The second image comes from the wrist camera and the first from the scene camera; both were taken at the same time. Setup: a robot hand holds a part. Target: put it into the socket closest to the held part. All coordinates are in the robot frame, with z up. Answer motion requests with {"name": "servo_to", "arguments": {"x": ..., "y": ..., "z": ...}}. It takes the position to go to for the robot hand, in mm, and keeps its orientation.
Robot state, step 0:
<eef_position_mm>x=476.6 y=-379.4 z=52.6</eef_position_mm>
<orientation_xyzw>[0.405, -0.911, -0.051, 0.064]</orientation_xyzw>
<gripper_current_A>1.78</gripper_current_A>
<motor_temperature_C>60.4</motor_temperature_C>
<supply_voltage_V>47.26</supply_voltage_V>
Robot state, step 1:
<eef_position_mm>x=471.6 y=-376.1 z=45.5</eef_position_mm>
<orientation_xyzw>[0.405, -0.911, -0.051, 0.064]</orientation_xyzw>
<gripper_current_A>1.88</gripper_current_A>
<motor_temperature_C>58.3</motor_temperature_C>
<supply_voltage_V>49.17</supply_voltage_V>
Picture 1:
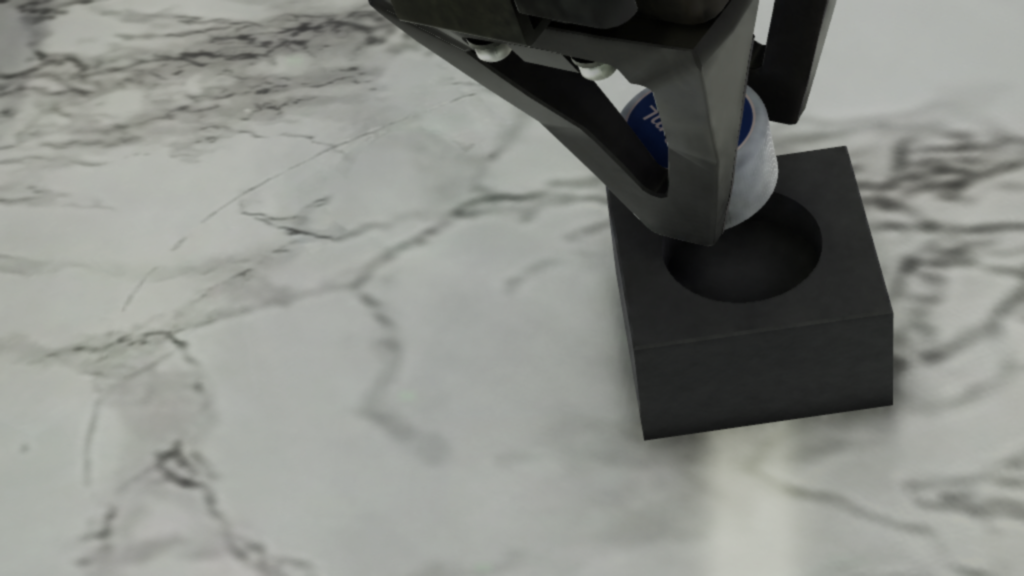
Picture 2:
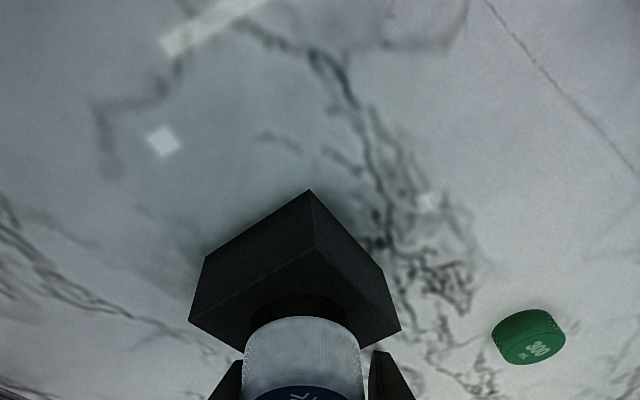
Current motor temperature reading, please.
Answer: 58.3 C
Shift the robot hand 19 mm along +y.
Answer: {"name": "servo_to", "arguments": {"x": 471.6, "y": -357.1, "z": 45.5}}
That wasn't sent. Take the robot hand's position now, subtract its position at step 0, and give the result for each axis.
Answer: x=-5.0 y=3.3 z=-7.1
